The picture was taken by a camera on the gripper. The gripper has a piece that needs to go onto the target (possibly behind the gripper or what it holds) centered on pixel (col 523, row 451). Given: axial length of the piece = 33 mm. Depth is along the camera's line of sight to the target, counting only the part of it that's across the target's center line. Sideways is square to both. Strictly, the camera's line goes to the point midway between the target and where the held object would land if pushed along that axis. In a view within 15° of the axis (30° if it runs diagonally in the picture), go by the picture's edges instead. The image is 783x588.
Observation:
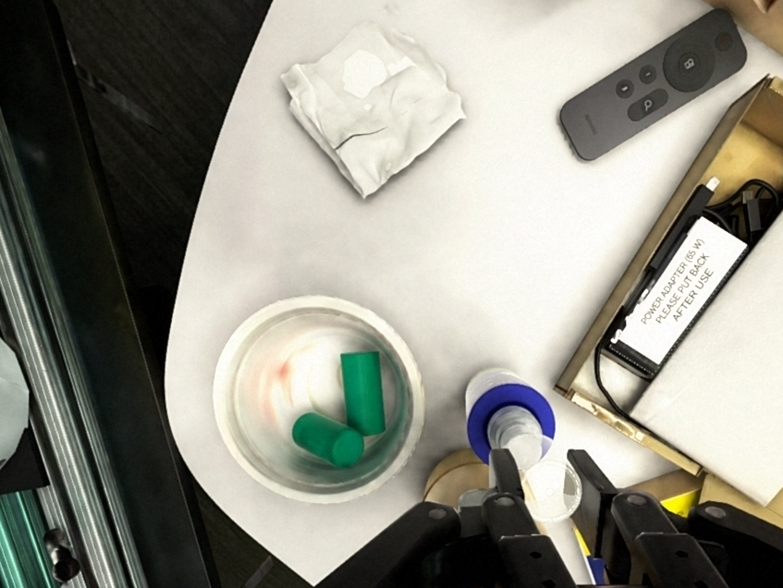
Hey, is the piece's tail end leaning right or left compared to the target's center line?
Right
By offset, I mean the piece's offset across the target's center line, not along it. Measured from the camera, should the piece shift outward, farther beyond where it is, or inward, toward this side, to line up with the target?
Outward
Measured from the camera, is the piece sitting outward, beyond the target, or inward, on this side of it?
Inward
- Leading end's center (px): (531, 467)
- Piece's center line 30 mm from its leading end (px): (547, 489)
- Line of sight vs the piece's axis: 17 degrees
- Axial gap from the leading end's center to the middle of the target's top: 32 mm
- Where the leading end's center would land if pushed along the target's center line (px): (521, 447)
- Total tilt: 4 degrees
